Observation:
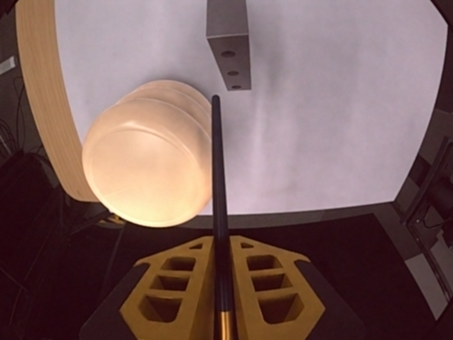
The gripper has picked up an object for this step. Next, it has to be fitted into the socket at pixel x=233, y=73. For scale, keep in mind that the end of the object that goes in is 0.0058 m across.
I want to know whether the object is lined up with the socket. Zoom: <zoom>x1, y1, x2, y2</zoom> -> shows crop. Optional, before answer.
<zoom>160, 50, 260, 150</zoom>
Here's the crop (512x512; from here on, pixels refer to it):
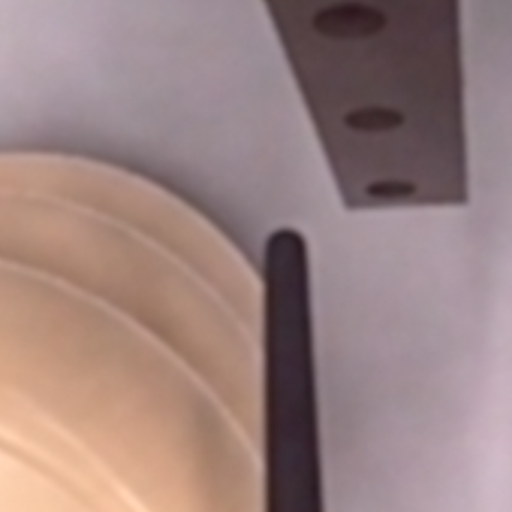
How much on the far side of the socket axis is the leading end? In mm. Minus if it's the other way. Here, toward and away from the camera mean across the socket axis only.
-3
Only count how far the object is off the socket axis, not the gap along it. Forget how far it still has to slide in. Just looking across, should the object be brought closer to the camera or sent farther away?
farther away
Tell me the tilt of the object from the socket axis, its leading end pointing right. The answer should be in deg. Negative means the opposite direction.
-1
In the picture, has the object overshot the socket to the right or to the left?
It has overshot to the left.
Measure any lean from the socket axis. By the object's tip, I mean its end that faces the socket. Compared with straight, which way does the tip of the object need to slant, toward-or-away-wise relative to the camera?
Toward the camera
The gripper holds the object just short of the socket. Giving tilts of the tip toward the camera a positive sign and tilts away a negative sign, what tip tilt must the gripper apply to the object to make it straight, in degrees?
+8°
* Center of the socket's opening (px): (373, 119)
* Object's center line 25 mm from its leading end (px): (293, 472)
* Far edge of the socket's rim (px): (373, 132)
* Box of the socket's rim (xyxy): [343, 107, 404, 132]
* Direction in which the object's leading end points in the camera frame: [-0.04, -0.99, 0.11]
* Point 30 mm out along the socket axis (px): (382, 395)
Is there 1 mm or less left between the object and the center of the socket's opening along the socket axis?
No
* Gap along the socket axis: 13 mm
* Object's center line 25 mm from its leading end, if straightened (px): (289, 478)
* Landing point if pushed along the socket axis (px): (283, 110)
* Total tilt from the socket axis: 8°
